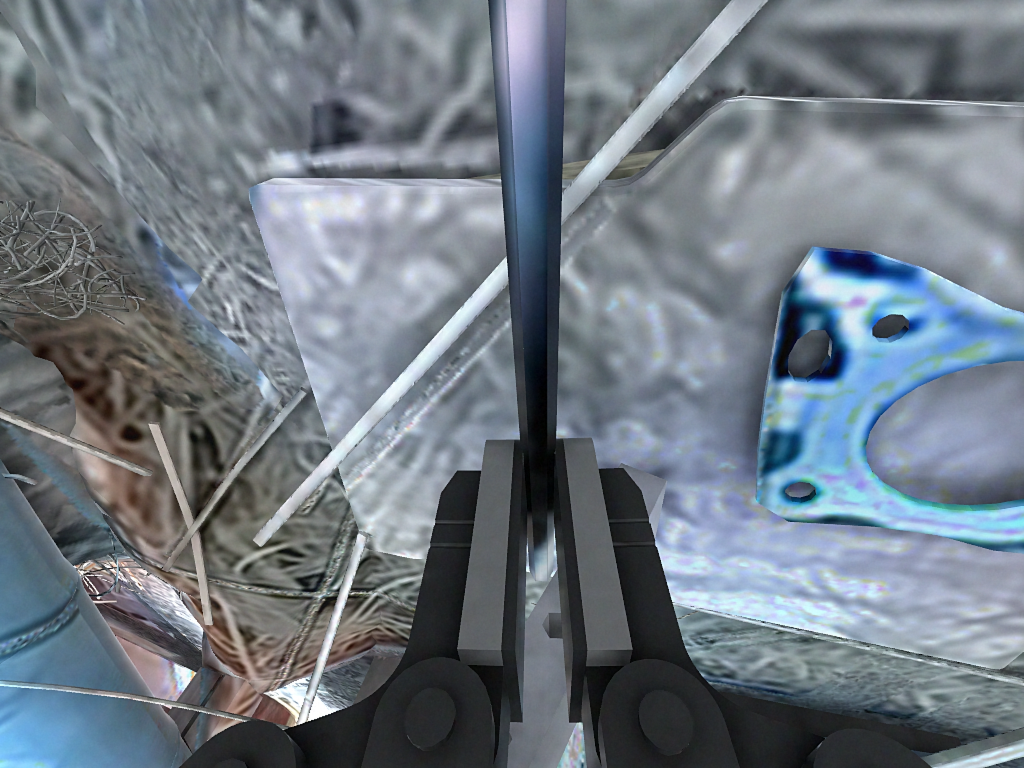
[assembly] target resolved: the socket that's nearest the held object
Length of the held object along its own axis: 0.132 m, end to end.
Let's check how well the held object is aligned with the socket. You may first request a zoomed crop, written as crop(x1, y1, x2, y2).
crop(440, 460, 680, 700)
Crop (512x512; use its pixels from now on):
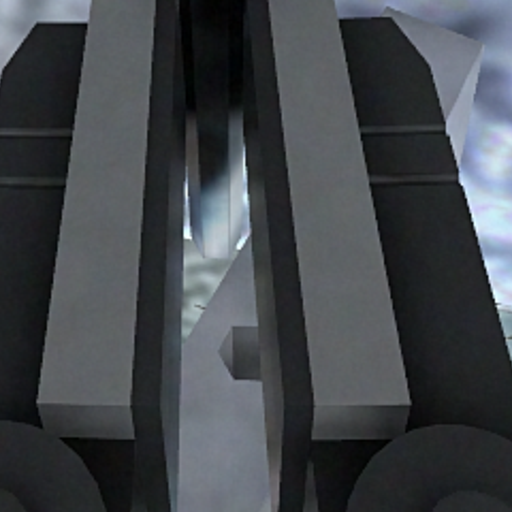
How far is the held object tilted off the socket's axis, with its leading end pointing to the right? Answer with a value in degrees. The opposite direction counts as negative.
-1
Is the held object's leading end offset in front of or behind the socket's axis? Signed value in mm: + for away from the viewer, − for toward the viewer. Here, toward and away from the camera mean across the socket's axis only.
7
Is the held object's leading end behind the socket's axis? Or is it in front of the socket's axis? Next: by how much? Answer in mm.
behind, 7 mm
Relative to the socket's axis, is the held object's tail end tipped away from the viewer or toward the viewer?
toward
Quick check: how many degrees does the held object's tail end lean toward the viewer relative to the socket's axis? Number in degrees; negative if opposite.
10
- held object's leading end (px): [216, 236]
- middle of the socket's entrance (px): [248, 352]
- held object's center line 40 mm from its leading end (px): [211, 60]
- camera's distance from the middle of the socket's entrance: 13.4 cm
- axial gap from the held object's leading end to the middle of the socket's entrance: 13 mm
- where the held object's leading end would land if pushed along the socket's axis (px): [218, 293]
